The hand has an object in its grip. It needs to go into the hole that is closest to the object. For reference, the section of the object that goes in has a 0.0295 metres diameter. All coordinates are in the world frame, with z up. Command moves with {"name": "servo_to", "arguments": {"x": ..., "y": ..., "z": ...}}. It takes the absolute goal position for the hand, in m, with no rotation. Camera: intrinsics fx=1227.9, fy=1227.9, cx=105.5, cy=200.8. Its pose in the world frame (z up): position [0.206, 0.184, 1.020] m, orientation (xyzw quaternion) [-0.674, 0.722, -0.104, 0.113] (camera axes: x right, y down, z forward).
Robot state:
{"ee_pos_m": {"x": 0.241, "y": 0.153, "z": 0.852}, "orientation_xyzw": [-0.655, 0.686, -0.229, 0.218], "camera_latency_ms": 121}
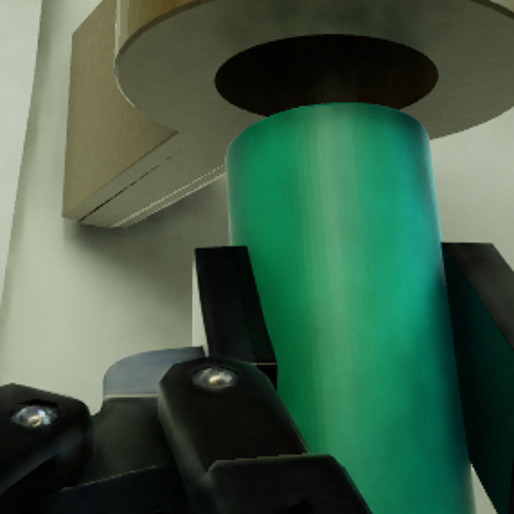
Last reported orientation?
[-0.655, 0.686, -0.229, 0.218]
